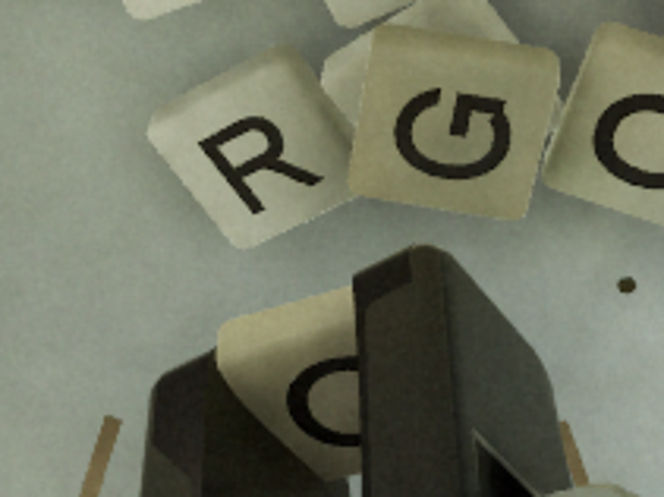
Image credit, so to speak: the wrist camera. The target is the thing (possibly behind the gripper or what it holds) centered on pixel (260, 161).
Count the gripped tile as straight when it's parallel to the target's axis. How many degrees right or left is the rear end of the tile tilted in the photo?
7° right.
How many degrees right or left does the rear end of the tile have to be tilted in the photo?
7° left.
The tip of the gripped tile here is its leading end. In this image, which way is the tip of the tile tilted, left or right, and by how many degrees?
Left, 7 degrees
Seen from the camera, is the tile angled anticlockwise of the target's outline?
No
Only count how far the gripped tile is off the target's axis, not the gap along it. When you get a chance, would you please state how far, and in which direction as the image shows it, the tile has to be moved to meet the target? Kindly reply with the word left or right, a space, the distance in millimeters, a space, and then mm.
left 12.5 mm
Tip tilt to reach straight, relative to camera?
5° away from the camera.
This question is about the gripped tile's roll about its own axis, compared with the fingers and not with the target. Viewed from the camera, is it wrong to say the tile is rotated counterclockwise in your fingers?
Yes
